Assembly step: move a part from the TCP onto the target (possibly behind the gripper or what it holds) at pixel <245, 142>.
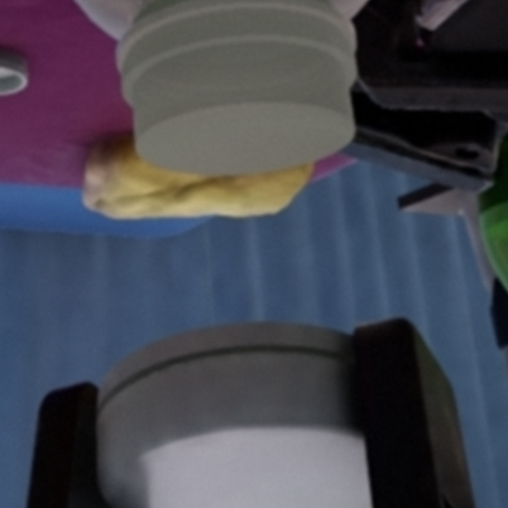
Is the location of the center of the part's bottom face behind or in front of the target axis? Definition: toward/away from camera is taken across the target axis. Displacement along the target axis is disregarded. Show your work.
Leading end at (248, 395), target at (245, 142)
Gap along the axis ≈ 38.9 mm
Pushed straight on, it lands at (225, 118)
Its miss has a component of 25.9 px toward the viewer
Scale that way ≈ 2.16 px/mm
Offset = 25.9 / 2.16 = 12.0 mm
Answer: In front
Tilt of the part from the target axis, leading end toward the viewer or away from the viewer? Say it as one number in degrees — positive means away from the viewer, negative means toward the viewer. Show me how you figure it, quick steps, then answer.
If it were straight, the part would be seen about 86° from end-on
It's seen about 66° from end-on
Its tail end leans 86 - 66 = 20° toward the viewer, so its leading end points away from the viewer
Answer: 20
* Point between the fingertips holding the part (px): (244, 374)
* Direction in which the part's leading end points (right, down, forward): [-0.04, -0.73, 0.69]
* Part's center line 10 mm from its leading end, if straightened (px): (254, 477)
